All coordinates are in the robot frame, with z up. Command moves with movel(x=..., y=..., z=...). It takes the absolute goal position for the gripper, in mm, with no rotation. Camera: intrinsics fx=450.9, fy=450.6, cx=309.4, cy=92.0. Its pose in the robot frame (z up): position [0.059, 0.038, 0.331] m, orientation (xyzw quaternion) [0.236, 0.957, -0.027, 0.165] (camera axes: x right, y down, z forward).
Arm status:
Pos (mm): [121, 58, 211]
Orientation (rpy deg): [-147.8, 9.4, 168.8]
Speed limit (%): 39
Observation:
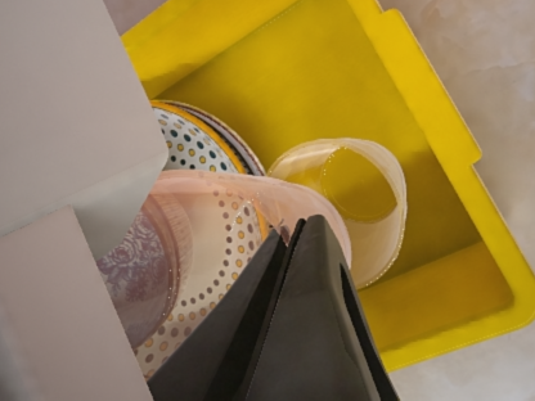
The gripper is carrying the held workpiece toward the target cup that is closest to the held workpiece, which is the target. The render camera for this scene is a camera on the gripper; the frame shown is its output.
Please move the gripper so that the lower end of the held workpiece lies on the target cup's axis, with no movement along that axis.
movel(x=112, y=57, z=211)
